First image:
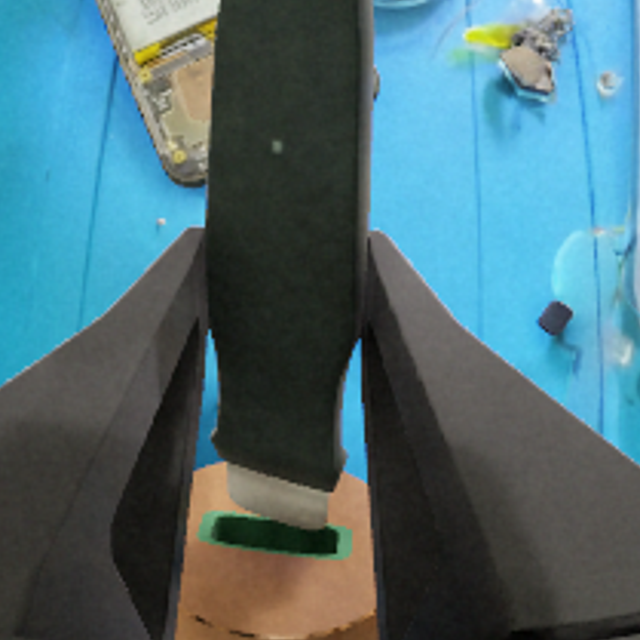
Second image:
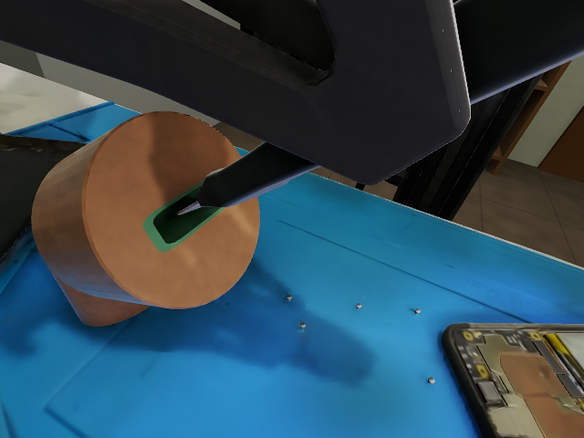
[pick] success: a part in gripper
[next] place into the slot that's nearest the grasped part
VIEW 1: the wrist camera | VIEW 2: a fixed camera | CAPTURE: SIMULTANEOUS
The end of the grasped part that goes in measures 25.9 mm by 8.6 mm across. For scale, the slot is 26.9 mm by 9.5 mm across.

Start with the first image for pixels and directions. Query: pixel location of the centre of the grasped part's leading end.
(275, 519)
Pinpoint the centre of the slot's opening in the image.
(275, 535)
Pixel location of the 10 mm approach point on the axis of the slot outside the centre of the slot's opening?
(276, 500)
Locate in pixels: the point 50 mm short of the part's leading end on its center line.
(283, 337)
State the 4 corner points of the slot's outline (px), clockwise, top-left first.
(217, 512), (340, 528), (336, 557), (208, 540)
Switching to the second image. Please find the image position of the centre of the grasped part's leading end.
(204, 205)
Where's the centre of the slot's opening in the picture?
(194, 208)
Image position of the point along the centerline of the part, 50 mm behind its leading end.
(345, 128)
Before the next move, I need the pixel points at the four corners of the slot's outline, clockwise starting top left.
(149, 218), (216, 175), (229, 201), (168, 247)
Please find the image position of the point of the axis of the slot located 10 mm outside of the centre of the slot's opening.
(215, 204)
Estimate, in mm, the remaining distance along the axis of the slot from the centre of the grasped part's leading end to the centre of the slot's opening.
5.1 mm
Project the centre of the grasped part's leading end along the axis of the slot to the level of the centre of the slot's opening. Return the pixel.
(193, 207)
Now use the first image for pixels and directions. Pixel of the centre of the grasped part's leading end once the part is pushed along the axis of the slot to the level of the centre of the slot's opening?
(274, 537)
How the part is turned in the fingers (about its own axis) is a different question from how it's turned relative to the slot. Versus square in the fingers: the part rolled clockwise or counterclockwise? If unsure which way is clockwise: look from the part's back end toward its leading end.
clockwise
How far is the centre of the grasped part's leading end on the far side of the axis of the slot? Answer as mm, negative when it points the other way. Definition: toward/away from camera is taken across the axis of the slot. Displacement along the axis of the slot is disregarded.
-0.6
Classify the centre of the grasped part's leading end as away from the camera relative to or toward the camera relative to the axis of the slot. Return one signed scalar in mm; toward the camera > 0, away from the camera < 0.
0.6
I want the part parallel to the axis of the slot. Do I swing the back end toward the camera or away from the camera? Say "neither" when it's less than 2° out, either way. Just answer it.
away
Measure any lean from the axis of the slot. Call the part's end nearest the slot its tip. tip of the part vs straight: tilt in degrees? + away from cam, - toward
+11.0°
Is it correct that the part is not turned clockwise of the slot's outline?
No
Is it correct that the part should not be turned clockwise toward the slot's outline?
Yes
